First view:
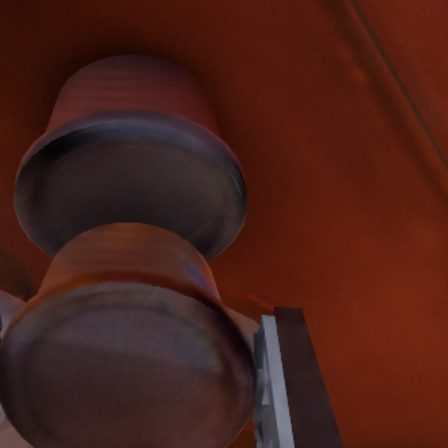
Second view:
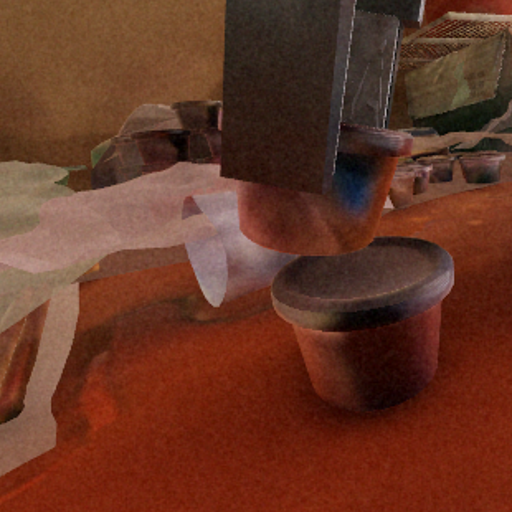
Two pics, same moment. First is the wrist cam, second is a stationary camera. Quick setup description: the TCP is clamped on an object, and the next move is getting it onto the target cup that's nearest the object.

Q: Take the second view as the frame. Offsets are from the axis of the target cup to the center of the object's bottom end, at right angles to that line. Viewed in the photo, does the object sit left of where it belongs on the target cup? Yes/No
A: Yes
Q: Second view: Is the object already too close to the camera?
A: No
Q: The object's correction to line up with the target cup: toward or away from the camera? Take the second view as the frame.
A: Toward
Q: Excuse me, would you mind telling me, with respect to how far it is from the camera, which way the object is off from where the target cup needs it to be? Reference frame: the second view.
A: Too far from the camera
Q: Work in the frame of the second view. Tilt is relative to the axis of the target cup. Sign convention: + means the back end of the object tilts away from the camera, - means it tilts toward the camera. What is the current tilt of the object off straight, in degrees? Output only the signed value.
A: -4
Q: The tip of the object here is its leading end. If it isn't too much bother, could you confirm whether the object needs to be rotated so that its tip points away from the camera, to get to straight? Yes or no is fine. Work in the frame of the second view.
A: No
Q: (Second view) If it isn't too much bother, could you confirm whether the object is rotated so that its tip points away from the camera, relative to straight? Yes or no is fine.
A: Yes
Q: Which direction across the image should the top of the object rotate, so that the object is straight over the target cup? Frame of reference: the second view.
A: Left
